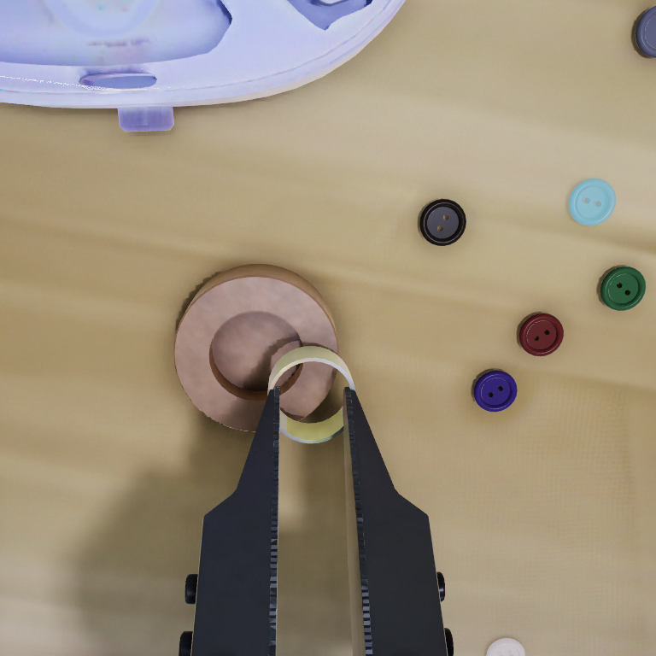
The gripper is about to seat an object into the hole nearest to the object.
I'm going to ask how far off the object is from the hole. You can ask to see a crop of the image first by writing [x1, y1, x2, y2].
[130, 270, 450, 590]
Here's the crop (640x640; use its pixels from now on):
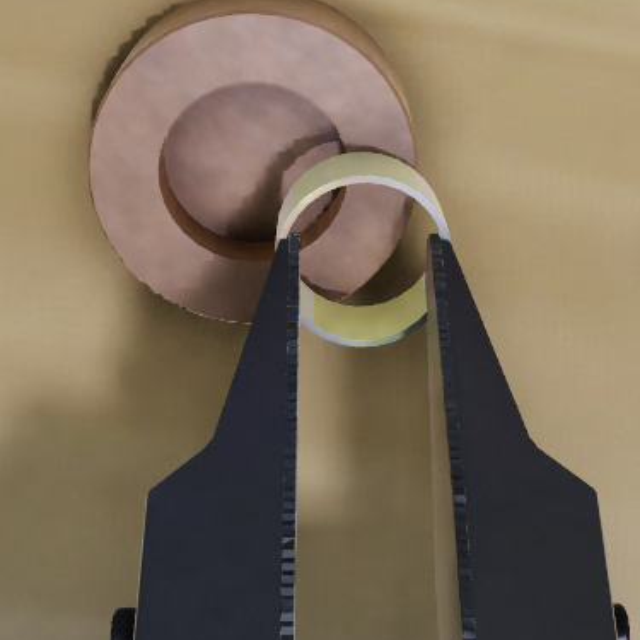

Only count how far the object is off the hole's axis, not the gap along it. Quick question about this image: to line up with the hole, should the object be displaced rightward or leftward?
It should be displaced leftward.

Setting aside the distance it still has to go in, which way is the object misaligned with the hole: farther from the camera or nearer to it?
Farther

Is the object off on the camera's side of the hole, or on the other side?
the other side

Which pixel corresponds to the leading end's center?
(360, 233)

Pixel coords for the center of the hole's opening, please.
(253, 173)

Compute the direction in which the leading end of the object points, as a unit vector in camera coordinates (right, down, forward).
[-0.06, -0.21, 0.98]

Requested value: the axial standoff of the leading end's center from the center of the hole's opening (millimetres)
3.4 mm

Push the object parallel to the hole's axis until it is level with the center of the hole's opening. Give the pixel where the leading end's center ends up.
(360, 223)

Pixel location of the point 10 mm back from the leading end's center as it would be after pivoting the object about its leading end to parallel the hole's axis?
(362, 265)
